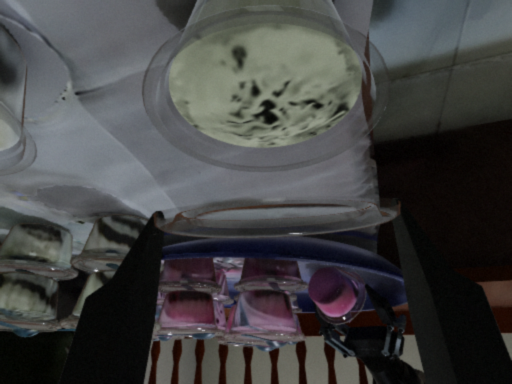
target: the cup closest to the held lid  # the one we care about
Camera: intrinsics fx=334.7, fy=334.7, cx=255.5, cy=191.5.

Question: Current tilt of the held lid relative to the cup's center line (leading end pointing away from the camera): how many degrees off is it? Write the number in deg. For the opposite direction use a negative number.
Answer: -27
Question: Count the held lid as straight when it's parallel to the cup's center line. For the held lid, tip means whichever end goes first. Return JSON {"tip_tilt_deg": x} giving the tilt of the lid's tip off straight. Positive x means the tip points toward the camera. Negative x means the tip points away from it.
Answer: {"tip_tilt_deg": 27}
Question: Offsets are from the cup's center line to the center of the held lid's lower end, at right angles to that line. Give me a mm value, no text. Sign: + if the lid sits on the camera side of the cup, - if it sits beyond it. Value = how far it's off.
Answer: -16
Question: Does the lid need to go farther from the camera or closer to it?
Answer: Closer to the camera, by 16 mm.
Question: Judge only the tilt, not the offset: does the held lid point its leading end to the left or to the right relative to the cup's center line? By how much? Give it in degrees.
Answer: 2° left
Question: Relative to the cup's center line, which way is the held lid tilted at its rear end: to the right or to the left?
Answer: right
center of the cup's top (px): (265, 116)
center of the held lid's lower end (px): (274, 204)
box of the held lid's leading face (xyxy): [153, 196, 400, 220]
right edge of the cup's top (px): (386, 112)
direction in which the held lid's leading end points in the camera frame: [-0.06, -1.00, -0.04]
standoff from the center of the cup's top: 26 mm
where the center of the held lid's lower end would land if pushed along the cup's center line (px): (272, 143)
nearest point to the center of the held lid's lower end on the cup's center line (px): (266, 184)
